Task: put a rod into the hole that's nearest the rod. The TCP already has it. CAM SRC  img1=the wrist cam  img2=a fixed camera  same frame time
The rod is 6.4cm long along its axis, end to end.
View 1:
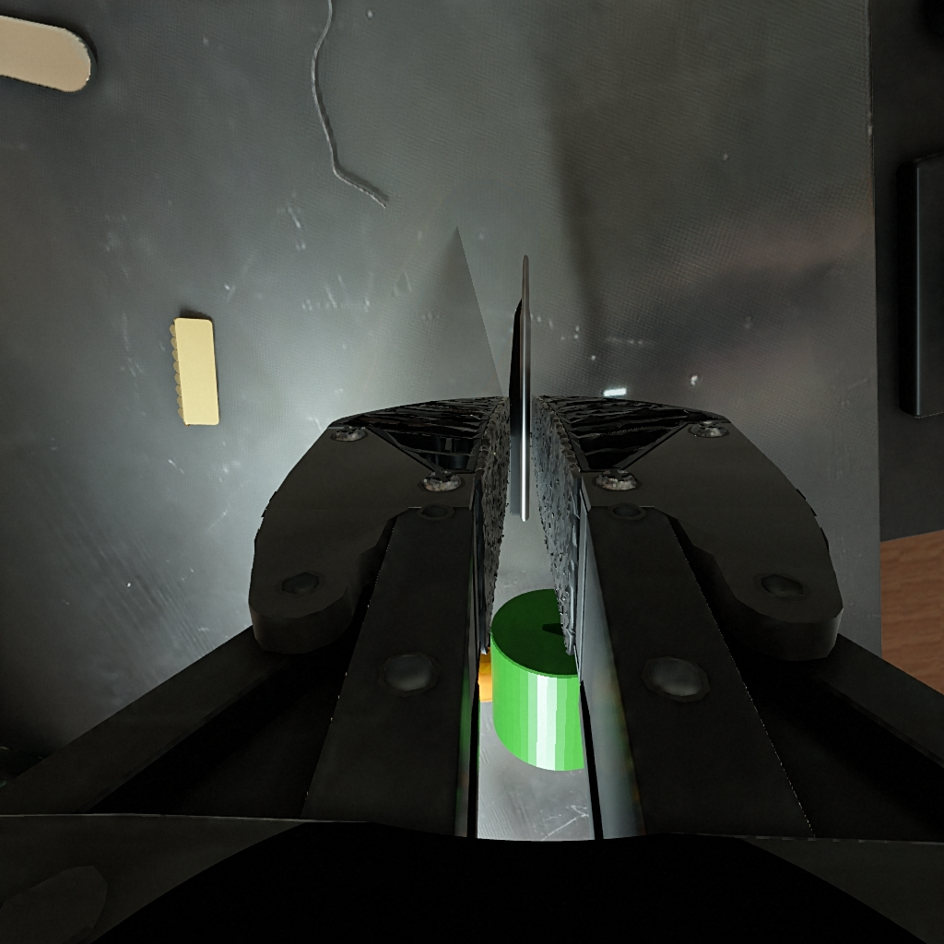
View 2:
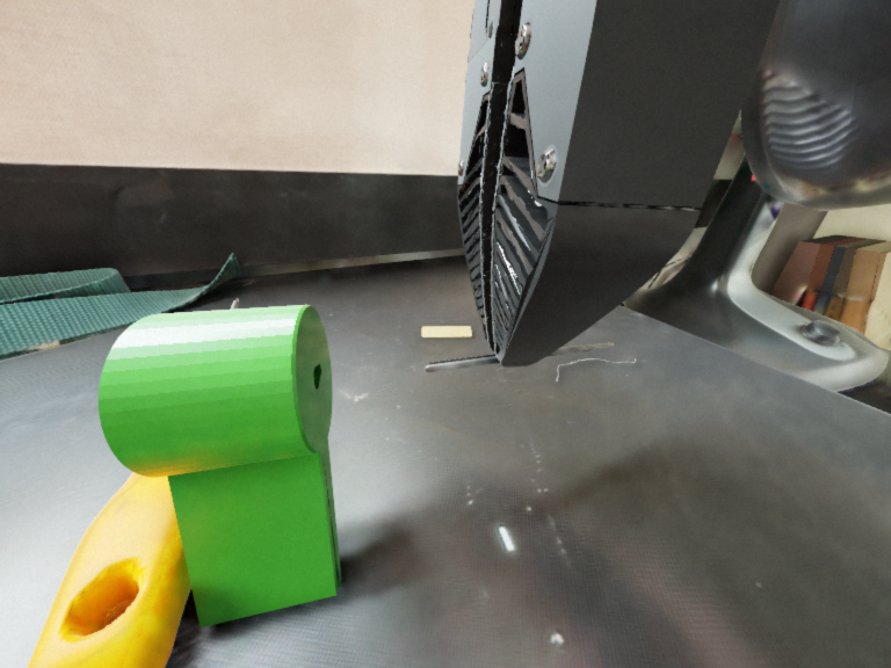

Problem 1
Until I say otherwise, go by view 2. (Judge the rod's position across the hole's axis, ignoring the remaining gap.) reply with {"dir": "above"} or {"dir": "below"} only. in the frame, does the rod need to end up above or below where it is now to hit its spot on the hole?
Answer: {"dir": "above"}
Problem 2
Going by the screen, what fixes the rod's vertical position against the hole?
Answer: Bring it higher
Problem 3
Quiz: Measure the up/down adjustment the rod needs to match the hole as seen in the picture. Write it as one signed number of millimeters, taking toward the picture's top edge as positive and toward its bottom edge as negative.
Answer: +0.7 mm
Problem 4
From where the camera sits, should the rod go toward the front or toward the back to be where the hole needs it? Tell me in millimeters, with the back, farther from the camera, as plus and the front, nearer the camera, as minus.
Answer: -12.5 mm
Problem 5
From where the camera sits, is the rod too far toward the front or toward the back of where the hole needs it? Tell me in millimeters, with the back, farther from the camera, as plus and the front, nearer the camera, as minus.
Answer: +12.5 mm
